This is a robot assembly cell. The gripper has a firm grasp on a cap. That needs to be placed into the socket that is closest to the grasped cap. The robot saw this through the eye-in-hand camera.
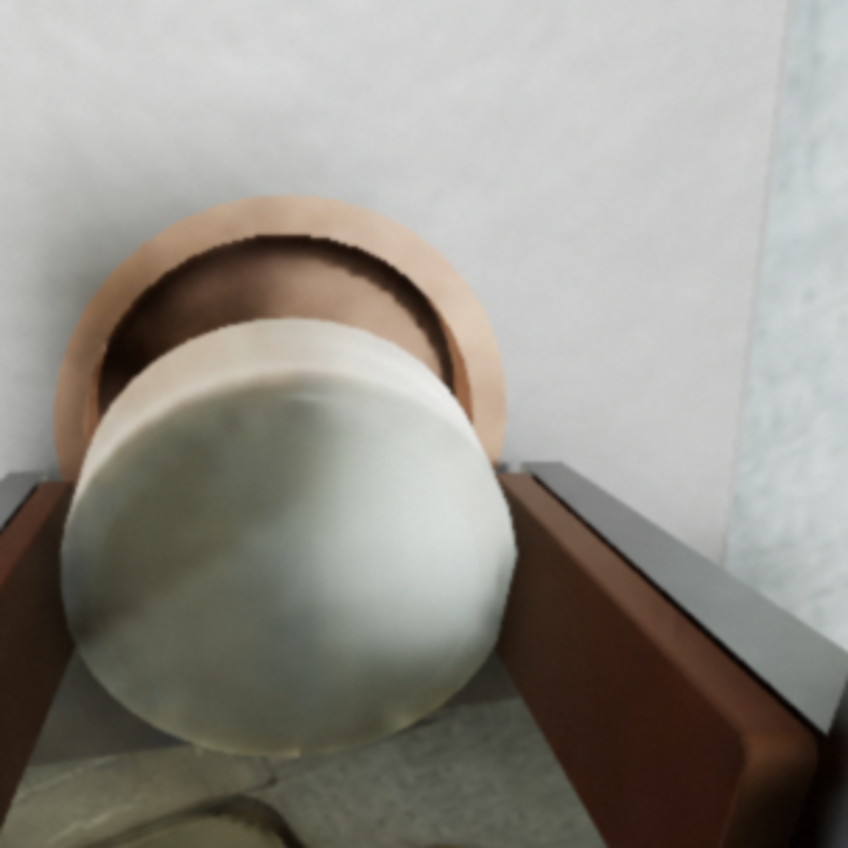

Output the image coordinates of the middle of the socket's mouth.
(275, 444)

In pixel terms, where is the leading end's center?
(277, 513)

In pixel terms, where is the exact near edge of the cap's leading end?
(262, 315)

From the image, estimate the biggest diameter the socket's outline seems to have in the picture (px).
390 px

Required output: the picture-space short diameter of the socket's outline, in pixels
369 px

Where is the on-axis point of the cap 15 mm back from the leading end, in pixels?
(283, 598)

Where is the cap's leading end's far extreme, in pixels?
(288, 661)

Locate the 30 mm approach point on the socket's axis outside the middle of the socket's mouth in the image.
(285, 574)

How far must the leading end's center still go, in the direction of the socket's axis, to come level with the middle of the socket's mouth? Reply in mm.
9.2 mm

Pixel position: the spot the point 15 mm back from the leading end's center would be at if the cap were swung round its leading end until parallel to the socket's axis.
(282, 584)

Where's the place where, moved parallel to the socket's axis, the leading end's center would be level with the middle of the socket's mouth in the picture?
(274, 479)

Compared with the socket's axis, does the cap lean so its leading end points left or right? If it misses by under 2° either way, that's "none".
none

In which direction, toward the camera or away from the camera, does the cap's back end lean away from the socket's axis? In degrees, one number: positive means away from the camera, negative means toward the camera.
6

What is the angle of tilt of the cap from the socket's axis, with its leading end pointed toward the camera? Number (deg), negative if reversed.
6

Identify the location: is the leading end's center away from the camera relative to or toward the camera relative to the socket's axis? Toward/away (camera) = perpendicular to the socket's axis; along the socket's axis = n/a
away

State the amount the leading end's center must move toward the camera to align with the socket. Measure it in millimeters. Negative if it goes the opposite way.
4.2
